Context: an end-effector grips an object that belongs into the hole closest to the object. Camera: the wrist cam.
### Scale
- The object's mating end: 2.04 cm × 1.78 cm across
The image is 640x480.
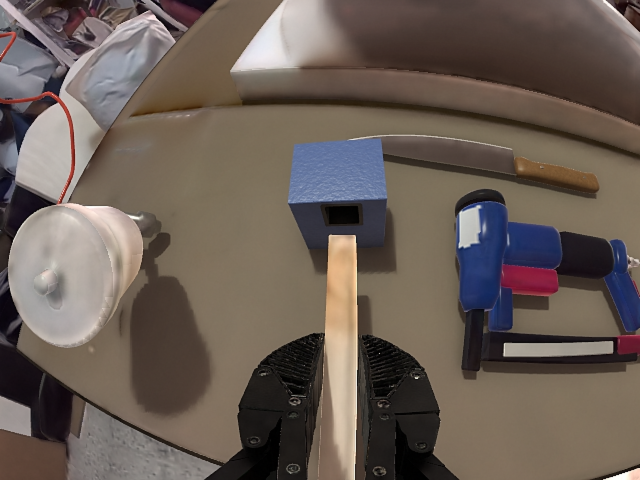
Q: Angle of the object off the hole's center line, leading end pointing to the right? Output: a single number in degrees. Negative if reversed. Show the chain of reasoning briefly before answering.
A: Leading end at (342, 242)
50 mm back along its center line: (341, 312)
If it were straight, that would be at (342, 316)
The difference has a component of 0.9 px to the left
At about 1.66 px/mm, that's 0.9 / 1.66 = 0.5 mm
Its tail end leans asin(0.5 / 50) = 1° that way, so its leading end points to the right
=> 1
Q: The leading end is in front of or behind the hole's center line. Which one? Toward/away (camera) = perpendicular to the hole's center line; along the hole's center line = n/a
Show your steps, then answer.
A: Leading end at (342, 242), hole at (342, 215)
Gap along the axis ≈ 24.5 mm
Pushed straight in, it lands at (342, 211)
Its miss has a component of 4.3 px toward the viewer
Scale that way ≈ 0.72 px/mm
Offset = 4.3 / 0.72 = 6.0 mm
=> In front
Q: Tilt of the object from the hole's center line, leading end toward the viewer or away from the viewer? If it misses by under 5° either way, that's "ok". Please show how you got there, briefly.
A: If it were straight, the object would be seen about 64° from end-on
It's seen about 56° from end-on
Its tail end leans 64 - 56 = 8° toward the viewer, so its leading end points away from the viewer
=> Away
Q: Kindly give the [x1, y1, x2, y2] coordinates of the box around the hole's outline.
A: [324, 205, 359, 224]
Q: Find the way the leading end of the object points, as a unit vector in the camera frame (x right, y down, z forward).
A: [0.05, -0.83, 0.56]
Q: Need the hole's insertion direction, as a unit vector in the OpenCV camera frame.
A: [0.03, -0.90, 0.44]
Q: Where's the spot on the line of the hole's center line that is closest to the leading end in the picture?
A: (342, 246)
